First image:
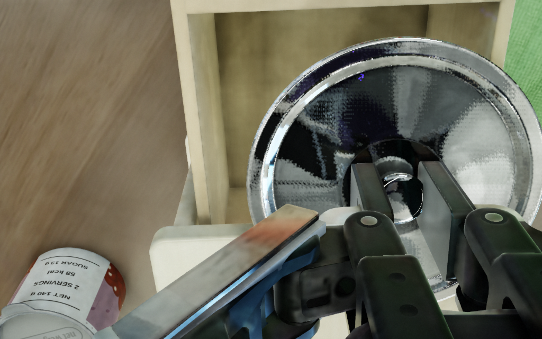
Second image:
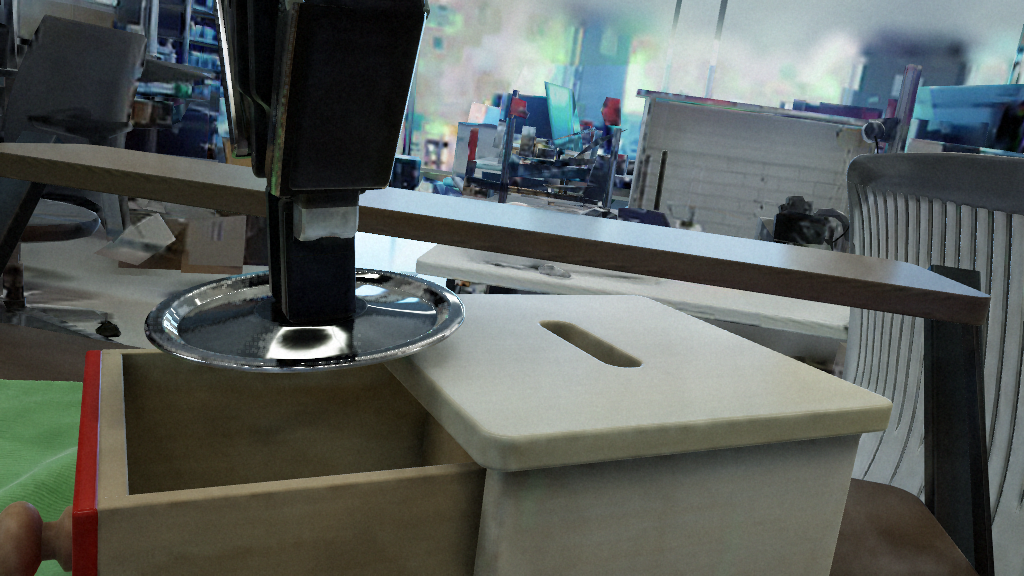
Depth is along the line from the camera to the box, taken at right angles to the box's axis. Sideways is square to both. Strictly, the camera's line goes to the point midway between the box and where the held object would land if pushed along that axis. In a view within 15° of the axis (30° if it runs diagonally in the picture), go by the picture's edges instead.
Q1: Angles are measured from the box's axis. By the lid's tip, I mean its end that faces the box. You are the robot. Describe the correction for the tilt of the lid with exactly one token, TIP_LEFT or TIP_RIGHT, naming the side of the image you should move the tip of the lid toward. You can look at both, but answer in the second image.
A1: TIP_LEFT

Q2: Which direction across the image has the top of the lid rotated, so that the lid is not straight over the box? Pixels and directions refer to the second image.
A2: Left

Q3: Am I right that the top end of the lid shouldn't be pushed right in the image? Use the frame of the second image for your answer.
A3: No

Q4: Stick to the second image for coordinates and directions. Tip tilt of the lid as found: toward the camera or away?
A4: As found, the tip is tilted 4° away from the camera.

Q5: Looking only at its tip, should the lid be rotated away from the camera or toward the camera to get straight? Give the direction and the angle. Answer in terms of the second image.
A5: Toward the camera, 4°

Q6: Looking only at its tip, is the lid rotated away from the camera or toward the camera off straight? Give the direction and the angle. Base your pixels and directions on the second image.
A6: Away from the camera, 4°

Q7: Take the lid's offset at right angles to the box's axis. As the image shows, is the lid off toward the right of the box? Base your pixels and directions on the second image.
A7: No

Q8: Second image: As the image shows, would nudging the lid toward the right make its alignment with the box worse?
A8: No

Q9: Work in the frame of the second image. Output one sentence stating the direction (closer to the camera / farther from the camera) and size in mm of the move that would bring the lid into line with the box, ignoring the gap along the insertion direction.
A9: Move it 14.3 mm closer to the camera.

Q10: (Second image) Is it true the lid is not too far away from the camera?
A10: No

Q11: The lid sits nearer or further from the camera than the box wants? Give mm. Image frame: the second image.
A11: Further, 14.3 mm.
